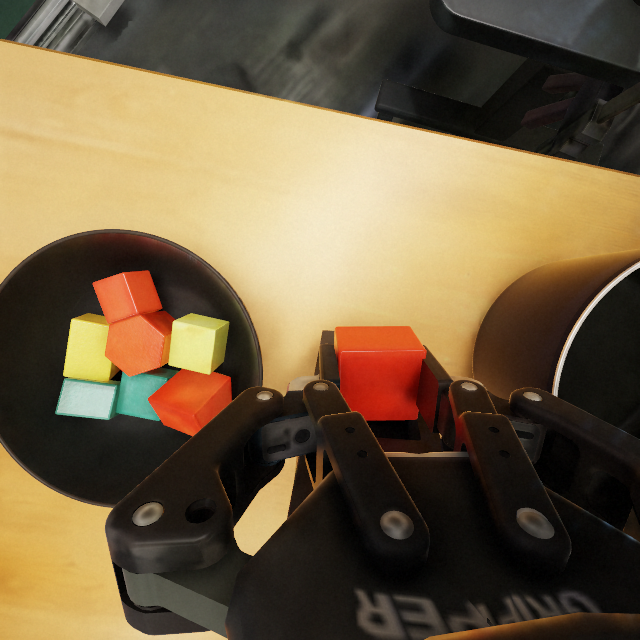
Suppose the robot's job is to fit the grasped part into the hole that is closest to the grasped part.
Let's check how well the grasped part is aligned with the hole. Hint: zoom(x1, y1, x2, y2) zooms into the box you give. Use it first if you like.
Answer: zoom(270, 290, 450, 470)
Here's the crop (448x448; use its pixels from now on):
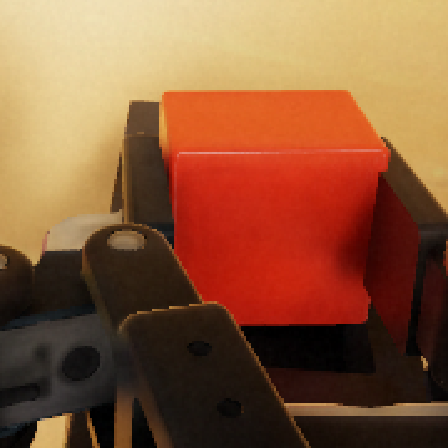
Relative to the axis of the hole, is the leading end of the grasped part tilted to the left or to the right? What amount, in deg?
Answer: 0.8 degrees right
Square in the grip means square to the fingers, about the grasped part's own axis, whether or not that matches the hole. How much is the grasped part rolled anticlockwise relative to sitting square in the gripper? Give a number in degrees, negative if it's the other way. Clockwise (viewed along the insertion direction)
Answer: 0.7
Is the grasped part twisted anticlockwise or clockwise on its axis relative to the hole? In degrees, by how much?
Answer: 7.0 degrees anticlockwise
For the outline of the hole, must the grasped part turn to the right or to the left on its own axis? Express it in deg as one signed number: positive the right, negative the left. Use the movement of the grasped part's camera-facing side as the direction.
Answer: -7.0
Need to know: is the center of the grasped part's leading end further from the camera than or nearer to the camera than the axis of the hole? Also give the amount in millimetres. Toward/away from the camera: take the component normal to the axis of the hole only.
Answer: 0.8 mm further
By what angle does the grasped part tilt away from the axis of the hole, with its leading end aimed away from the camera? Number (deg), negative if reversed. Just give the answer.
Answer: -4.1
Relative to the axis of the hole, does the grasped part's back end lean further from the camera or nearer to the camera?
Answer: Further
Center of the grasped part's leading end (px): (255, 284)
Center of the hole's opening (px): (254, 307)
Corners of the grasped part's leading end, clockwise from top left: (156, 248), (333, 246), (368, 326), (165, 328)
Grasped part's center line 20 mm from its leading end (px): (262, 193)
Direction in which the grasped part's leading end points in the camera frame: [-0.01, 0.92, 0.38]
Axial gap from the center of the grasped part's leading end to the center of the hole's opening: 4.9 mm
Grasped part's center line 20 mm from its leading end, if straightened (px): (263, 197)
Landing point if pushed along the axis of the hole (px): (253, 304)
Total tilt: 4.1 degrees
